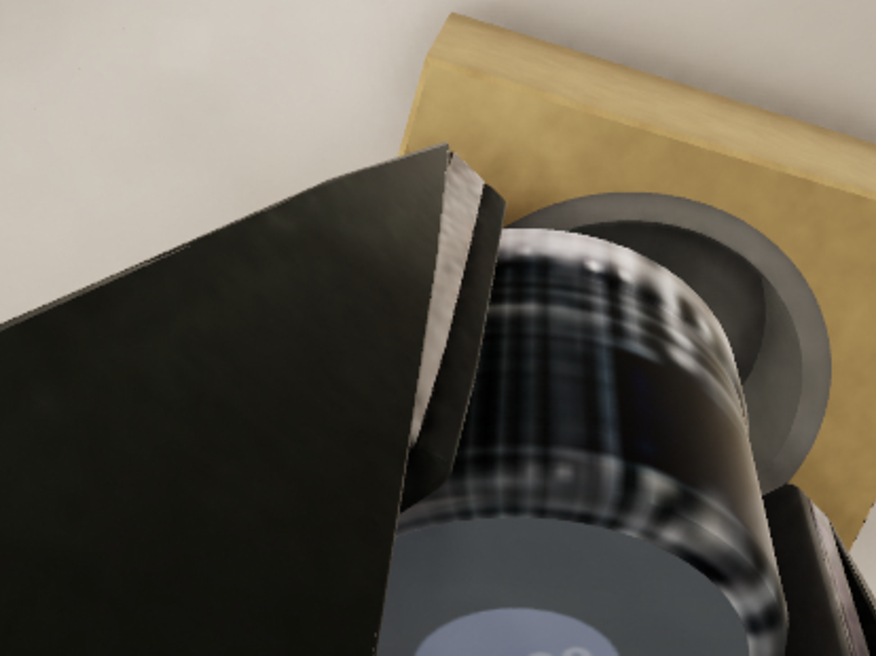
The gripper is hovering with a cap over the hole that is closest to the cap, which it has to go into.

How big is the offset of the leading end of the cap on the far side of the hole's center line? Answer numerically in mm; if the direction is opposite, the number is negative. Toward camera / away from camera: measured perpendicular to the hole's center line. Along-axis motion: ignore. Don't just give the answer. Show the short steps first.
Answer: Leading end at (523, 400), hole at (621, 389)
Gap along the axis ≈ 11.6 mm
Pushed straight in, it lands at (522, 325)
Its miss has a component of 74.7 px to the near side
Scale that way ≈ 9.89 px/mm
Offset = 74.7 / 9.89 = 7.6 mm
=> -7.6

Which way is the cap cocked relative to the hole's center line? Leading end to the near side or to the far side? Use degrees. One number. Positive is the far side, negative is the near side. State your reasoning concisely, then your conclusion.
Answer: If it were straight, the cap would be seen about 33° from end-on
It's seen about 45° from end-on
Its back end leans 45 - 33 = 12° to the far side, so its leading end points to the near side
=> -12

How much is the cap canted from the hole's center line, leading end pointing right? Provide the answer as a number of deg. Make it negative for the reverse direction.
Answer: 3
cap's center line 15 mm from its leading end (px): (519, 583)
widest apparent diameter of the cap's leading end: 424 px
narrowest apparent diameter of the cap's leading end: 314 px
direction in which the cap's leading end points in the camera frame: [0.00, -0.47, 0.88]
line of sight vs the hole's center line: 33°
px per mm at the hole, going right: 11.0
